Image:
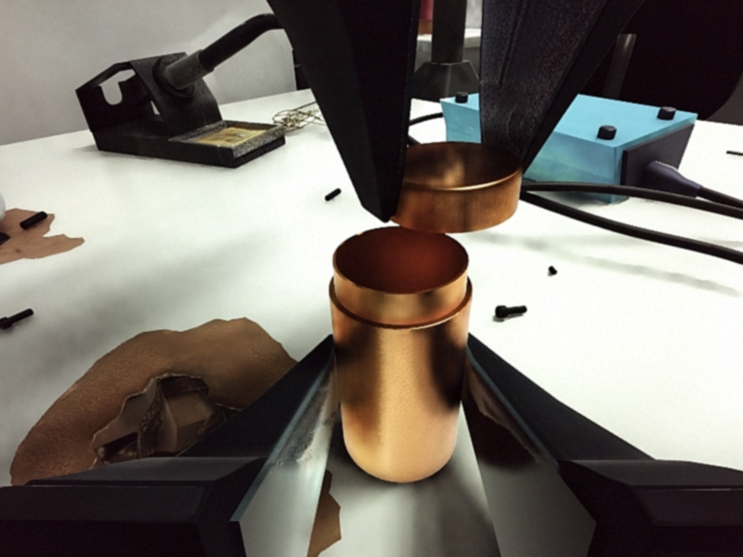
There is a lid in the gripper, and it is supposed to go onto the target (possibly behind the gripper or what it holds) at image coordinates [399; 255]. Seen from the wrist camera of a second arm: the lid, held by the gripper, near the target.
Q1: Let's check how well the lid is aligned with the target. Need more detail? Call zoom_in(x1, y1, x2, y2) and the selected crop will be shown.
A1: zoom_in(280, 70, 600, 390)
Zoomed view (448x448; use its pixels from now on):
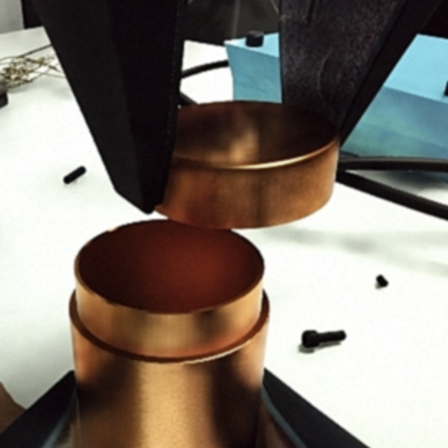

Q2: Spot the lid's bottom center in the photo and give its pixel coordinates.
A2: x=233, y=185

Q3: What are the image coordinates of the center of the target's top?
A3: x=168, y=260

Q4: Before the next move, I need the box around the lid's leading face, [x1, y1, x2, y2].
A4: [138, 150, 332, 230]

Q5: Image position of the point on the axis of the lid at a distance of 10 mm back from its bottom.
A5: x=235, y=129

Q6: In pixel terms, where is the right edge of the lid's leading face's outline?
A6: x=332, y=184

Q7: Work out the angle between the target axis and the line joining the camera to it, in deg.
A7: 60

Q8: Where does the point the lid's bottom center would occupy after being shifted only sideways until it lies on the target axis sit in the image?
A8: x=168, y=226

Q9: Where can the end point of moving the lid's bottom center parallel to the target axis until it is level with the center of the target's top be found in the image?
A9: x=231, y=217

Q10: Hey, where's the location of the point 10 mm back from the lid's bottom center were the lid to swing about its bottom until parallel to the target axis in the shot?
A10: x=236, y=129

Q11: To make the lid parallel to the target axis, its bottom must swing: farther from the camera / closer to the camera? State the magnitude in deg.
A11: 1 degree closer

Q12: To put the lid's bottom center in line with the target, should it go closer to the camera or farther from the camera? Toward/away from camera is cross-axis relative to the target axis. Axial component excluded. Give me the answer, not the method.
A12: closer

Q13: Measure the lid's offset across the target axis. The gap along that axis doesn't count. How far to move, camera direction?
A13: 16 mm toward the camera.

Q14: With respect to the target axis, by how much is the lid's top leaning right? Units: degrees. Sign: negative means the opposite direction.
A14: -1

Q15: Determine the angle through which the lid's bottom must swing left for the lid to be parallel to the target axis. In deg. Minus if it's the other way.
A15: +1
